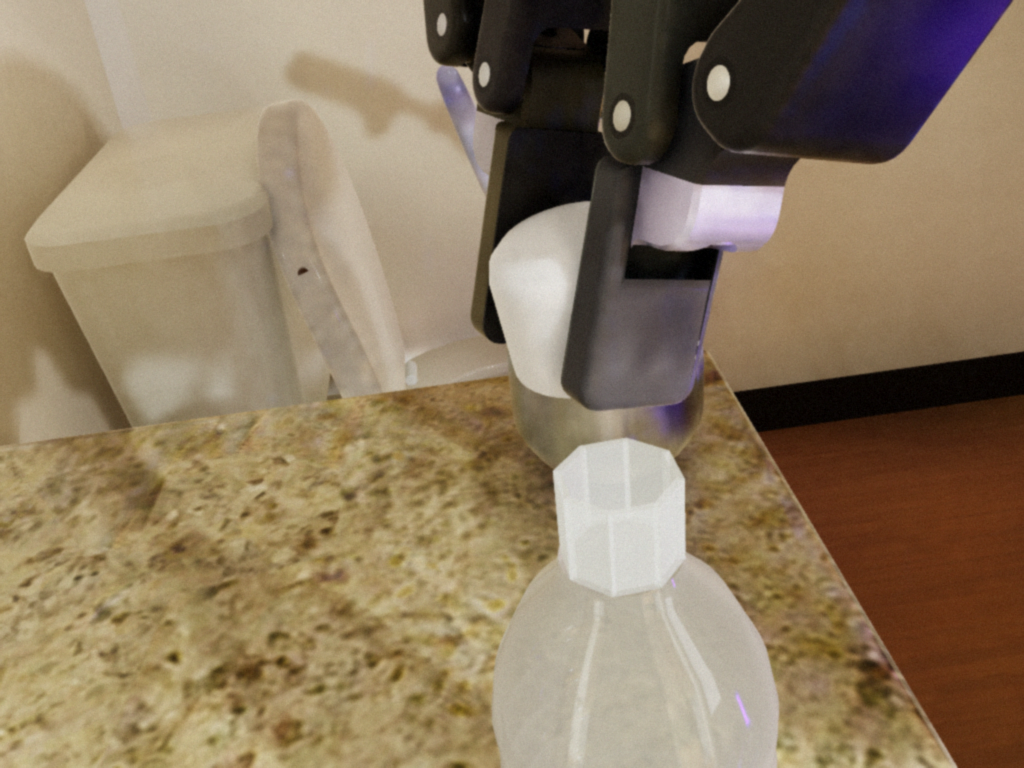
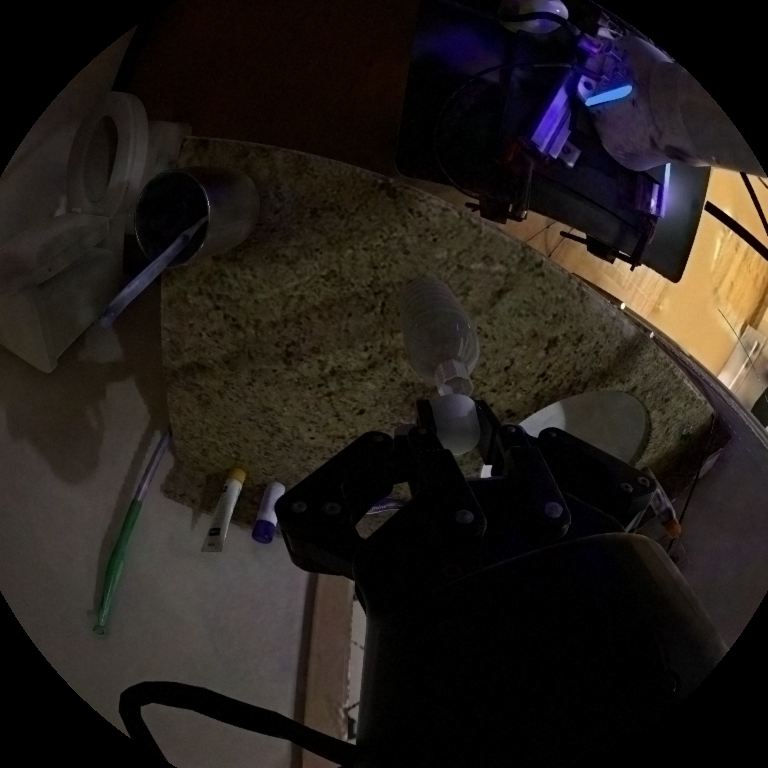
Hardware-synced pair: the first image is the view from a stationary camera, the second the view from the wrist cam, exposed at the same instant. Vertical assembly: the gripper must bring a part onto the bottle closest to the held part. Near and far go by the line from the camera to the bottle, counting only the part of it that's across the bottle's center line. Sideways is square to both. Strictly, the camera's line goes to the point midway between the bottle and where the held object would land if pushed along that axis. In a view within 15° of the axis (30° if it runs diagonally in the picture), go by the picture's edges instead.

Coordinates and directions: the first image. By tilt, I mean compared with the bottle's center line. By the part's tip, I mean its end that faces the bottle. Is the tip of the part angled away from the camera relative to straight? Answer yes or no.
yes
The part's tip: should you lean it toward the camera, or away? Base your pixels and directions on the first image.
toward
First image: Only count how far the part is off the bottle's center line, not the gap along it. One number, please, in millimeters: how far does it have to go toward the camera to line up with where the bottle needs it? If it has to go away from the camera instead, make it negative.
+7.1 mm
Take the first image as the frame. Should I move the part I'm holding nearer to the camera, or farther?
I should move it nearer.
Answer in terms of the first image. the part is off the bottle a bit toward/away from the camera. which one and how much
away, 7.1 mm
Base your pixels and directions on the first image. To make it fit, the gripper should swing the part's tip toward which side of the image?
Left
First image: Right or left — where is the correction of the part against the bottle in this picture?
Right
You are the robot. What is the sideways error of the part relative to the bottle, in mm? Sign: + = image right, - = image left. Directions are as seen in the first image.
-2.8 mm
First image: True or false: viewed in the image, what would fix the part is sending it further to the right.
True
